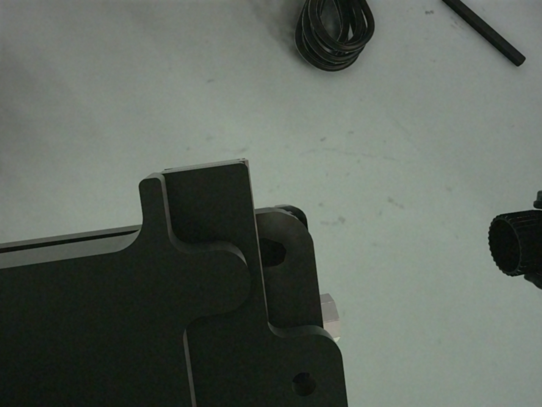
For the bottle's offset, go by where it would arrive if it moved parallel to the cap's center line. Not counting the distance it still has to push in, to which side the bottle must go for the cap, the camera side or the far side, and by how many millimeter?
To the camera side, 7.4 mm.

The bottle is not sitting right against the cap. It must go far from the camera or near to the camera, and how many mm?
Near to the camera, by 7.4 mm.

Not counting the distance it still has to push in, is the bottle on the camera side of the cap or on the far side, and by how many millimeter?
On the far side, 7.4 mm.

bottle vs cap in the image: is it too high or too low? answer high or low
low

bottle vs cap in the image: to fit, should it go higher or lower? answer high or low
high

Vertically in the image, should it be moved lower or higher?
Higher
